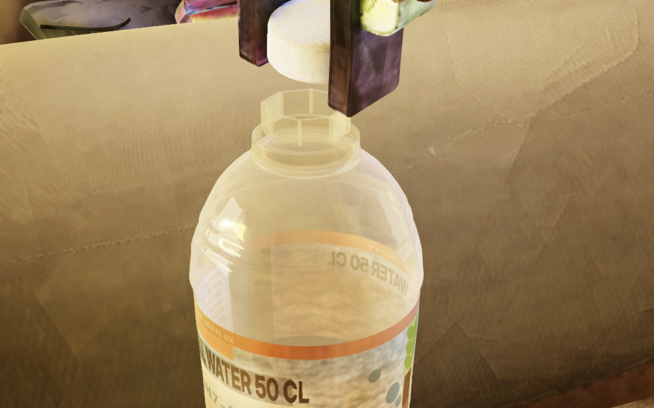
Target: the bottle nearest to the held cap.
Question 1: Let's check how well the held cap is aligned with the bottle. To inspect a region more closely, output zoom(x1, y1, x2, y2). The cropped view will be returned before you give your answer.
zoom(220, 10, 410, 200)
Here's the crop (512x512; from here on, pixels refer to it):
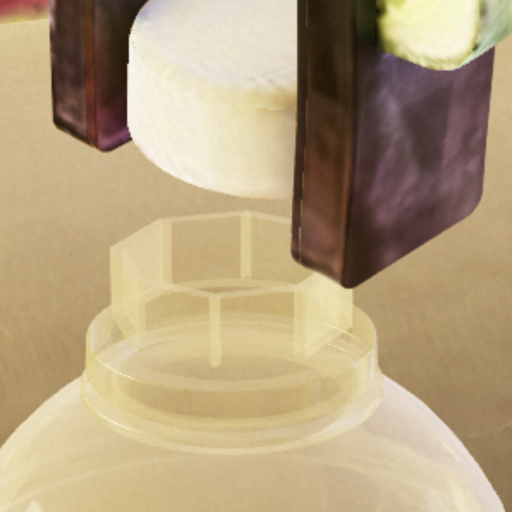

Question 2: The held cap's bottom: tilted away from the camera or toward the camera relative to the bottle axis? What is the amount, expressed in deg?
away, 13°

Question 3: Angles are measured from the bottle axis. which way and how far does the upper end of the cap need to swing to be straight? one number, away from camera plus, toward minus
+13°

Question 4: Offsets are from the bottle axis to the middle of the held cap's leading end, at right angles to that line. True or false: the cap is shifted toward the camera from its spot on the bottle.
False

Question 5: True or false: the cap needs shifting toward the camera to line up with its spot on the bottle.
True

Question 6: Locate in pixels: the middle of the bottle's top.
[230, 253]

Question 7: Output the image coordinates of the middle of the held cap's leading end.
[273, 121]

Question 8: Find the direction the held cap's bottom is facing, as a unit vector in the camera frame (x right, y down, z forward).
[-0.03, 0.78, 0.63]

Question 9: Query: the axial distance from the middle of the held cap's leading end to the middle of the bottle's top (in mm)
10 mm

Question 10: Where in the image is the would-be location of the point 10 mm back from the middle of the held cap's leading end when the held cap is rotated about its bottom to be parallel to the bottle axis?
[273, 24]

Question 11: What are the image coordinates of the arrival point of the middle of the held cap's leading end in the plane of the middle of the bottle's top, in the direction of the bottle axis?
[273, 211]
